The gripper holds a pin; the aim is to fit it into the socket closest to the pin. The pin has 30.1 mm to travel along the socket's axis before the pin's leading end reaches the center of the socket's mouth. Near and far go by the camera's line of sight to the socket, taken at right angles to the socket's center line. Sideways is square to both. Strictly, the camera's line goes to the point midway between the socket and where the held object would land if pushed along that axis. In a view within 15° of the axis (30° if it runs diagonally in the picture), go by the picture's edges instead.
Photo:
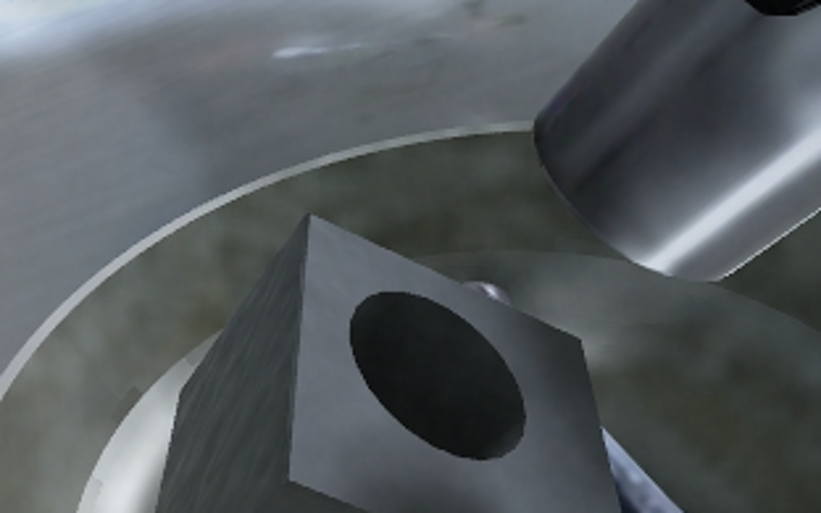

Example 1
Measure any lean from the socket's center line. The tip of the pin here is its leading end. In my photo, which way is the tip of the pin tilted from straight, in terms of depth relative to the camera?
Away from the camera

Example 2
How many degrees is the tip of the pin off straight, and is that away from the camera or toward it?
4°, away from the camera

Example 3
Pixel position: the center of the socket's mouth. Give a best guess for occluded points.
(439, 370)

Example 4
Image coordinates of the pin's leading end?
(628, 192)

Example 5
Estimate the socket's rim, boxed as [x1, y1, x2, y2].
[349, 291, 526, 460]

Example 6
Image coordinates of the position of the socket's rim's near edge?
(390, 414)

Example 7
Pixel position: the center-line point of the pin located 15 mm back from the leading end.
(769, 67)

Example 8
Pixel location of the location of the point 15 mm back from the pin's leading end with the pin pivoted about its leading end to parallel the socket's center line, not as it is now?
(769, 63)

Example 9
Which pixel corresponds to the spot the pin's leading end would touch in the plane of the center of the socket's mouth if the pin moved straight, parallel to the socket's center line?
(437, 368)

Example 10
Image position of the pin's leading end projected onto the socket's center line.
(630, 195)
